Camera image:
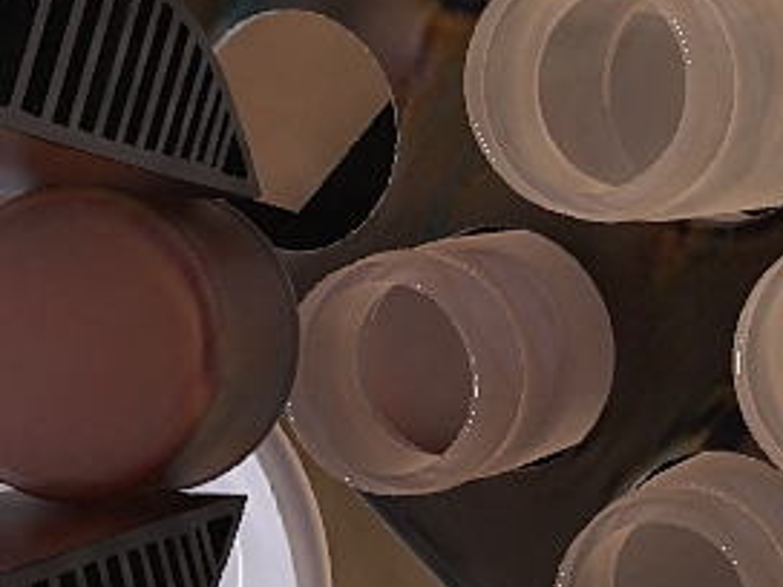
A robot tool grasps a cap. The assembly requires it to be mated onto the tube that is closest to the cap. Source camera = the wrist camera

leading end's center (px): (156, 338)
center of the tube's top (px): (379, 379)
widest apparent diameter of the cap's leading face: 310 px
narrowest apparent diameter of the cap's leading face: 289 px
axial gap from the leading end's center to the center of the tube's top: 20.2 mm
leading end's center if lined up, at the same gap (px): (269, 407)
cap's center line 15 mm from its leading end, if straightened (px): (49, 357)
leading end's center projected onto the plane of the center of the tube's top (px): (276, 317)
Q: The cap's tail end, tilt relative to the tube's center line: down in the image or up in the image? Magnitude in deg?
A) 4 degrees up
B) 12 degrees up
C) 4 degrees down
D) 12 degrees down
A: A
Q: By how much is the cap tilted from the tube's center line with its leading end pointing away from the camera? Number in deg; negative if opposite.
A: 8
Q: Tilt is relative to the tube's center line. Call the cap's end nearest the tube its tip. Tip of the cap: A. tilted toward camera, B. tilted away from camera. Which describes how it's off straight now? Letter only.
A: B
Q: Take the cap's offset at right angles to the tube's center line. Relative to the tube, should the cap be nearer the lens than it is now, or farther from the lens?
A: Nearer
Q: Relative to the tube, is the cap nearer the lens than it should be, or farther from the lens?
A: Farther
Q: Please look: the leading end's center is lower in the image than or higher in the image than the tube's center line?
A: higher
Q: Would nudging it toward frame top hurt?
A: Yes
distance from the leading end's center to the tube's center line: 14.2 mm
